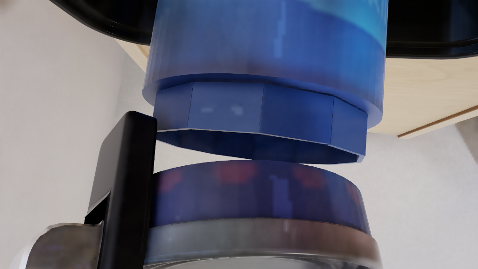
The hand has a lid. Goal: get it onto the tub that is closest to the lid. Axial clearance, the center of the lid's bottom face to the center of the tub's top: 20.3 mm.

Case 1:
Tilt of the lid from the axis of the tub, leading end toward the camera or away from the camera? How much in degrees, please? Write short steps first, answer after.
If it were straight, the lid would be seen about 95° from end-on
It's seen about 71° from end-on
Its rear end leans 95 - 71 = 24° toward the camera, so its leading end points away from the camera
Answer: away, 24°

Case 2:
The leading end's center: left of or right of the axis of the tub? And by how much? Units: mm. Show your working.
Leading end at (238, 215), tub at (254, 151)
Gap along the axis ≈ 20.3 mm
Pushed straight on, it lands at (245, 150)
Its miss has a component of 8.6 px left
Scale that way ≈ 3.17 px/mm
Offset = 8.6 / 3.17 = 2.7 mm
Answer: left, 2.7 mm

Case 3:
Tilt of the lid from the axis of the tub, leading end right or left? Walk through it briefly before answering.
Leading end at (238, 215)
10 mm back along its center line: (239, 249)
If it were straight, that would be at (234, 249)
The difference has a component of 5.1 px right
At about 3.38 px/mm, that's 5.1 / 3.38 = 1.5 mm
Its rear end leans asin(1.5 / 10) = 9° that way, so its leading end points left
Answer: left

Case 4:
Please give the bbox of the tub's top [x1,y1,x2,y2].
[149, 129, 364, 165]

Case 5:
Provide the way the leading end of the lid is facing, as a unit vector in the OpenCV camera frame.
[-0.03, -0.84, 0.53]
